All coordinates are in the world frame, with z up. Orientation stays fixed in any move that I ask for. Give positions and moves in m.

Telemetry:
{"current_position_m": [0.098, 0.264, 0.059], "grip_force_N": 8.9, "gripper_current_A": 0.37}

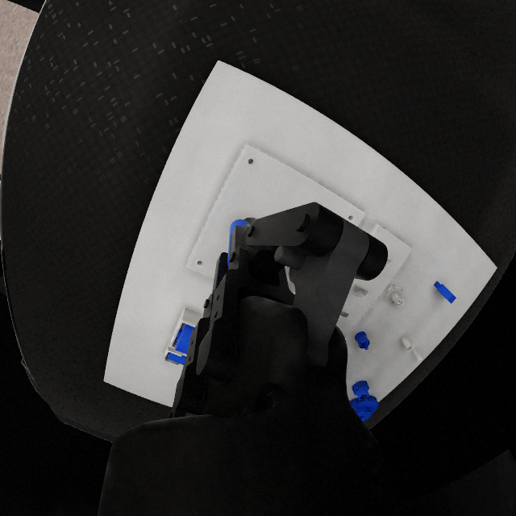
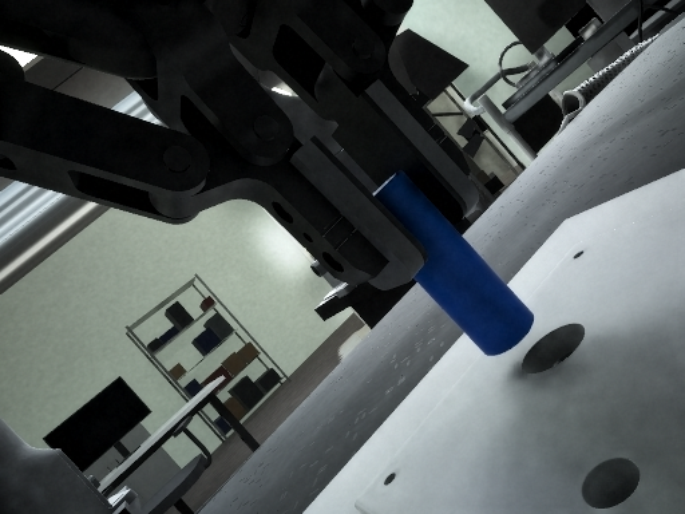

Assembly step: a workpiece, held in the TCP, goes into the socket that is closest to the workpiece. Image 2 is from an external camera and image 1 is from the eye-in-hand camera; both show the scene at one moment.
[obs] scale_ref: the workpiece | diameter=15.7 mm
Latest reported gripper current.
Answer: 0.37 A

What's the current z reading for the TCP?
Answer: 0.059 m
